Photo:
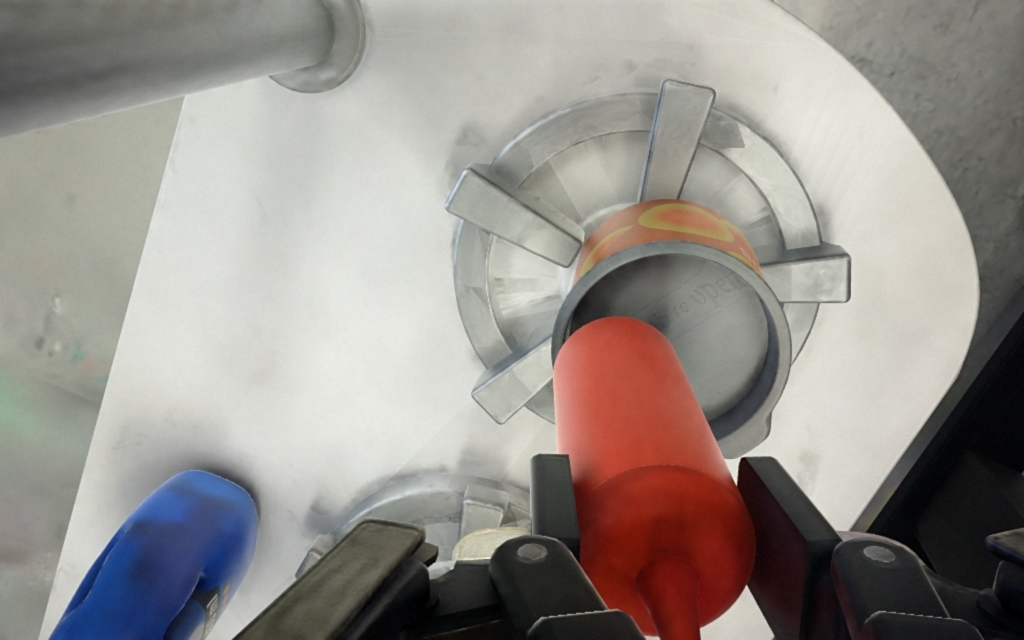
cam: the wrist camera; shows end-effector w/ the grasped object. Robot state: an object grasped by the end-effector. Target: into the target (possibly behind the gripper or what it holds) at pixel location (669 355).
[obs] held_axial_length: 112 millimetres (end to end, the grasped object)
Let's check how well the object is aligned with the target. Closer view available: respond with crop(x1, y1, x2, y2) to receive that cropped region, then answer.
crop(340, 100, 880, 640)
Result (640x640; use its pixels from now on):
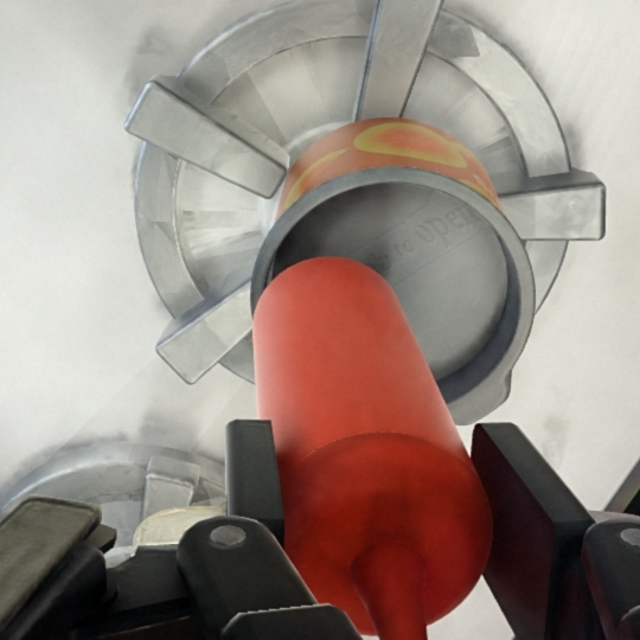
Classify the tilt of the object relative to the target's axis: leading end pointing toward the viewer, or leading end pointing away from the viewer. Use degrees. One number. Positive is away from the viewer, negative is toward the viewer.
1
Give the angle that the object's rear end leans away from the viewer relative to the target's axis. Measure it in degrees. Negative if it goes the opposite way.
-1
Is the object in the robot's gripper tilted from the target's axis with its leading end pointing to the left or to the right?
Left
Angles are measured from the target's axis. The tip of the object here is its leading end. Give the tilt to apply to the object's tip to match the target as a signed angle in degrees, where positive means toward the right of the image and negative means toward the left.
+6°
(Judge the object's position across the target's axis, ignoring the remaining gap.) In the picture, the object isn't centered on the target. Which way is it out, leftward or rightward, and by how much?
Leftward, 15 mm
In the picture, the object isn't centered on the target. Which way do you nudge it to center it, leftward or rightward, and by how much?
Rightward, 15 mm
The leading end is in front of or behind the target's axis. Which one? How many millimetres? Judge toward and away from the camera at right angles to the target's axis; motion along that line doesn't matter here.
Behind, 1 mm
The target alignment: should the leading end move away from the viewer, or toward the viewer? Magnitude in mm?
Toward, 1 mm
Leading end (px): (326, 324)
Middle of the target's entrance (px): (390, 303)
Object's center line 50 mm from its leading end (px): (352, 429)
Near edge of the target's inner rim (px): (385, 182)
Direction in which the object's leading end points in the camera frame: [0.02, -0.32, 0.95]
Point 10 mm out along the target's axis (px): (392, 320)
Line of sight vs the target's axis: 23 deg
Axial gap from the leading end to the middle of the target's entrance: 8 mm
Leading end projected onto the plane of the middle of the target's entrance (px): (326, 311)
